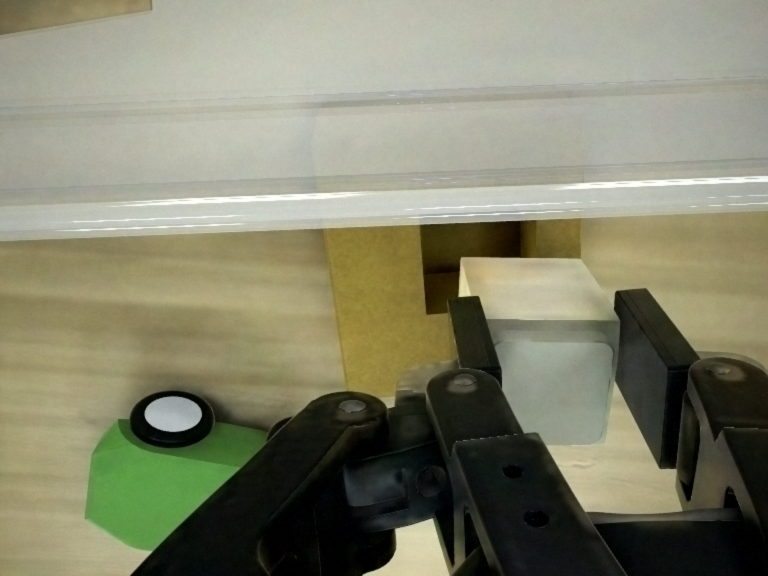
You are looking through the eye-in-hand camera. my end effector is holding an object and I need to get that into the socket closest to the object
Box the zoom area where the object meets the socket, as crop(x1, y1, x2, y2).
crop(320, 180, 650, 510)
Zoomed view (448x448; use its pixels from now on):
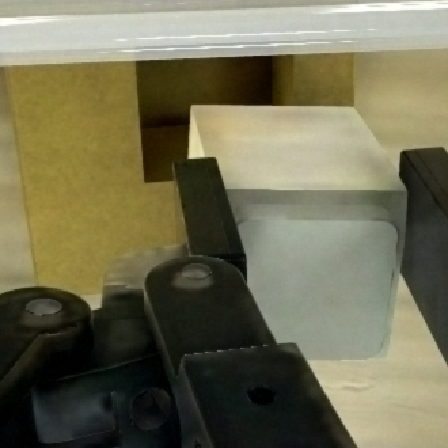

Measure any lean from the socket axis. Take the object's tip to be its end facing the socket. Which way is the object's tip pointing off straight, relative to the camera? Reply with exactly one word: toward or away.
away

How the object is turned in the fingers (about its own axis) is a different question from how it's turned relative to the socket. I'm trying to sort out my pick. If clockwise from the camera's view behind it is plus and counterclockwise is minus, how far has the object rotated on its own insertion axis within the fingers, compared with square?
4.9°

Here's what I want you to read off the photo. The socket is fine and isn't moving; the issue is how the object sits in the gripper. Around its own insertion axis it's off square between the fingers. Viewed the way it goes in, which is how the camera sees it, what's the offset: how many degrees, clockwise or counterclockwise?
4.9 degrees clockwise

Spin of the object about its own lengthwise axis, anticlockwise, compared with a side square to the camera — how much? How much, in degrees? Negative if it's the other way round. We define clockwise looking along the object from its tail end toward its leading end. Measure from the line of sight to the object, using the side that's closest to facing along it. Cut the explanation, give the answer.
-23.4

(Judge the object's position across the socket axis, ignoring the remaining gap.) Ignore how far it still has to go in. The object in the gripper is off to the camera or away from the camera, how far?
Away from the camera, 9 mm.

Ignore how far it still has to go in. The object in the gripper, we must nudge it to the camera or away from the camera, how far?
To the camera, 9 mm.

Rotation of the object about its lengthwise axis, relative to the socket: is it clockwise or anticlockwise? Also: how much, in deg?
5.9 degrees clockwise

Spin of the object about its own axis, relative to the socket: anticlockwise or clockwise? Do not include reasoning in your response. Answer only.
Clockwise

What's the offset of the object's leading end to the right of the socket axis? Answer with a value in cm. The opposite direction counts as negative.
+0.6

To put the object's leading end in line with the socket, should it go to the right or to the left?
Left

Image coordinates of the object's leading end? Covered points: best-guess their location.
[265, 179]

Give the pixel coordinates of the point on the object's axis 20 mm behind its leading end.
[283, 225]

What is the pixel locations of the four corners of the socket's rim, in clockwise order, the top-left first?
[134, 46], [294, 32], [292, 170], [144, 183]

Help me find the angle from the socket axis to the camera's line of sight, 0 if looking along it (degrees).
27.9

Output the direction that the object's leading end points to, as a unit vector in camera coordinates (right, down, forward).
[0.01, -0.39, 0.92]

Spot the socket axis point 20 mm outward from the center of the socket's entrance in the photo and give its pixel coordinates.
[228, 156]

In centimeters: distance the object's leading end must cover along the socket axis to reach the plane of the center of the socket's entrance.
1.8 cm

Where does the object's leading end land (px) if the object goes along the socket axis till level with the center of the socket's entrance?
[251, 136]
